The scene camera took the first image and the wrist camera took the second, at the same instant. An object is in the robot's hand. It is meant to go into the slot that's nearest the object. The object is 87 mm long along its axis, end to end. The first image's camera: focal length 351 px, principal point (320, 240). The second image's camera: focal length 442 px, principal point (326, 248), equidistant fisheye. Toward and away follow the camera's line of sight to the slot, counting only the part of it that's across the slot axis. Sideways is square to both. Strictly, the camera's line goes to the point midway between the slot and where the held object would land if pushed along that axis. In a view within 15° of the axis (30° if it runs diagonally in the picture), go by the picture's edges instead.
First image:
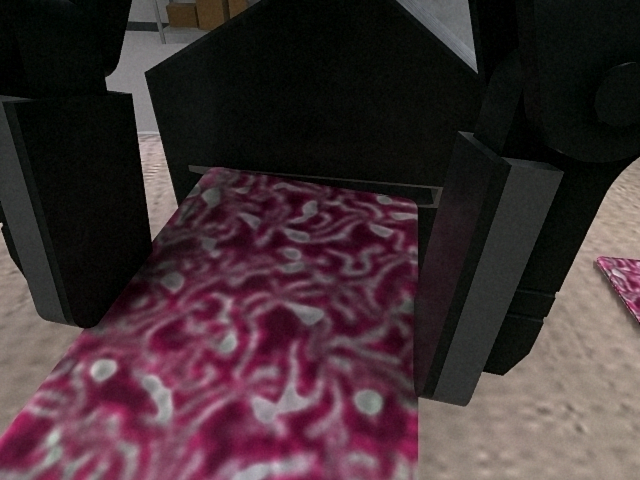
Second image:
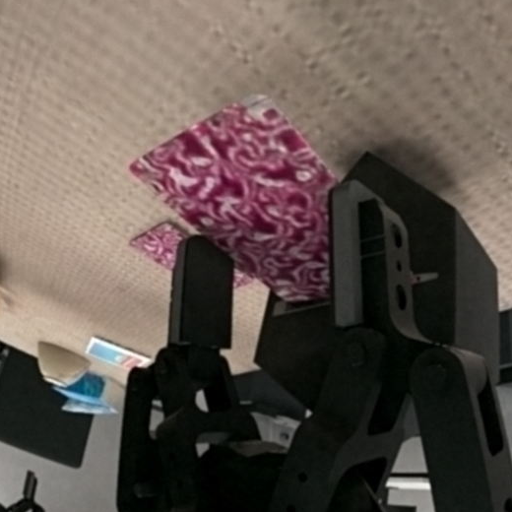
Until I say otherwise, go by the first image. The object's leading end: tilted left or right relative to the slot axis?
Right

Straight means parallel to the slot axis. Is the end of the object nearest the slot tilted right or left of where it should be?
right

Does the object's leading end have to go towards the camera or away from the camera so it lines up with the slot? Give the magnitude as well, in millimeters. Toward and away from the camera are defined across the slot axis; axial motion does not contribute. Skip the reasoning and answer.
Away, 2.0 mm

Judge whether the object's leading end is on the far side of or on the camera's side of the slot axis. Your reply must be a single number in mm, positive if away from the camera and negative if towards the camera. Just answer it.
-2.0

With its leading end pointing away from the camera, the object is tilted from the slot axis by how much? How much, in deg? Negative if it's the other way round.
-3

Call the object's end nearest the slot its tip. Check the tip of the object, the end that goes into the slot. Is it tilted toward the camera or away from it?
Toward the camera
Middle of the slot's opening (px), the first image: (321, 188)
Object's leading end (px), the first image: (311, 182)
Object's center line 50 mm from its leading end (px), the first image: (251, 343)
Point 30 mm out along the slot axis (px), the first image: (304, 261)
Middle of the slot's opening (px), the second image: (346, 291)
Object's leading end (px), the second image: (348, 293)
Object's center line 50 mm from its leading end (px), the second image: (266, 215)
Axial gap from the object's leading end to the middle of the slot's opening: 1.8 mm
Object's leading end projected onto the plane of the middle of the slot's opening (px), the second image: (351, 295)
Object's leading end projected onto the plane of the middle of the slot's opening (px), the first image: (312, 179)
